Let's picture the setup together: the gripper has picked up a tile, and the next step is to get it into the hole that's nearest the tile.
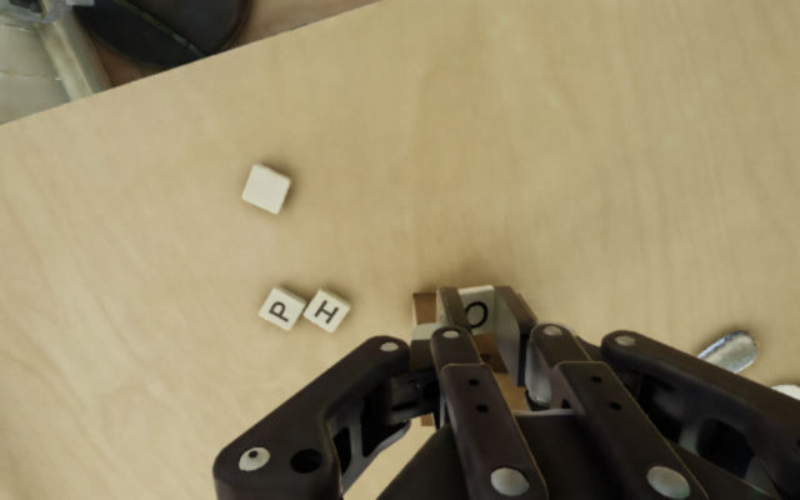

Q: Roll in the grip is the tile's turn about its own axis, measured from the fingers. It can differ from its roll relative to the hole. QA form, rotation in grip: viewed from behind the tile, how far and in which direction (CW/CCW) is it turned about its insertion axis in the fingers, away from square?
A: 17° CCW
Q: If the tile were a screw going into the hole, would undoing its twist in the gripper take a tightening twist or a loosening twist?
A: It would take a tightening twist of 17 degrees.
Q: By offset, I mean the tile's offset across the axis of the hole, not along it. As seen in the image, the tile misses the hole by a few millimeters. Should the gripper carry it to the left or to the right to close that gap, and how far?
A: To the left, 1.3 mm
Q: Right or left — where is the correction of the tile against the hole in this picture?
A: Left
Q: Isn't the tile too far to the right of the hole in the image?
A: Yes
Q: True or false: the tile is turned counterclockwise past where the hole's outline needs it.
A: True
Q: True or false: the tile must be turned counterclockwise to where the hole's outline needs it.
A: False
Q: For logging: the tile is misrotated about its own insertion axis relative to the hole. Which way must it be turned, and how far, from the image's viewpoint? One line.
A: clockwise 18 degrees
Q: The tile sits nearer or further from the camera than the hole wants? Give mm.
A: Further, 4.6 mm.
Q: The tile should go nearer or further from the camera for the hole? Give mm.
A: Nearer, 4.6 mm.
